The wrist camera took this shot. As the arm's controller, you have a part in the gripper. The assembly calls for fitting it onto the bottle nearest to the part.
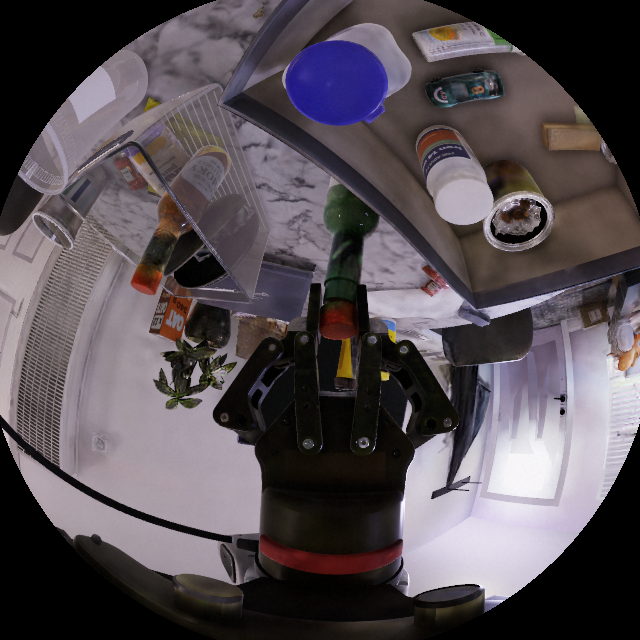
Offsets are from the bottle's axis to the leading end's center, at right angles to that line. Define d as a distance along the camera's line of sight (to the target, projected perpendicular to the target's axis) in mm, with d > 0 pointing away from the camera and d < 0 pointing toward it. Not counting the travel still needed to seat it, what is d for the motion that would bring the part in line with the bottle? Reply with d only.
-3

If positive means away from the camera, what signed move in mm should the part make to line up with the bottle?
-3 mm

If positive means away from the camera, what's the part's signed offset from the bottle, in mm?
+3 mm

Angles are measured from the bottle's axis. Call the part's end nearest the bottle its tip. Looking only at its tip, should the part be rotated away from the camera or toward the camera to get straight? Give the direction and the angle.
Toward the camera, 10°

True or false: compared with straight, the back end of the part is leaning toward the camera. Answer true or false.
true

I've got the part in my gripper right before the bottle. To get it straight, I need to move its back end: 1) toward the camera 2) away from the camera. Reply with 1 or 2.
2

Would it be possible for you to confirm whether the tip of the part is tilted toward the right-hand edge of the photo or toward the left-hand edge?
It is tilted toward the left-hand edge.

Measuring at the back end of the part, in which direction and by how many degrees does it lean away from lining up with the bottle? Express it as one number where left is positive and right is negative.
-7°

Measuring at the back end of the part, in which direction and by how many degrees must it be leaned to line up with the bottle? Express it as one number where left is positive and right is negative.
+7°
